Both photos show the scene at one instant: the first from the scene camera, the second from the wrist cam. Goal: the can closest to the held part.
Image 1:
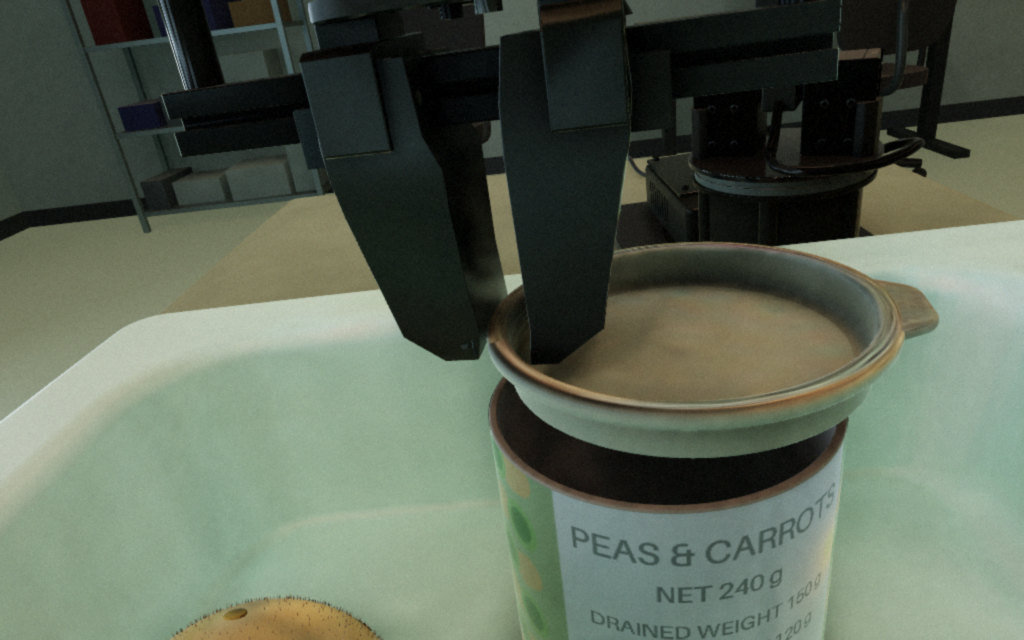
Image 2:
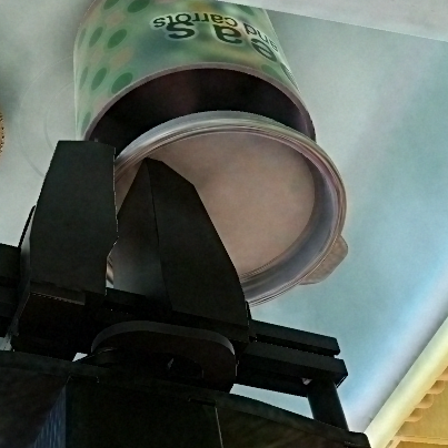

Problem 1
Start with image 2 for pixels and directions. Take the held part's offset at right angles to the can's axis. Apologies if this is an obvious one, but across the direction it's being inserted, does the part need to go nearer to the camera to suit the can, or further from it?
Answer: nearer
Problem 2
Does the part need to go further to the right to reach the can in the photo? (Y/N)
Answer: N
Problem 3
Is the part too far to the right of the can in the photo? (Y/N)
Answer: Y
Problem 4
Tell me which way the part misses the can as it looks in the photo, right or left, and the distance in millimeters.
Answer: Right, 1 millimeter
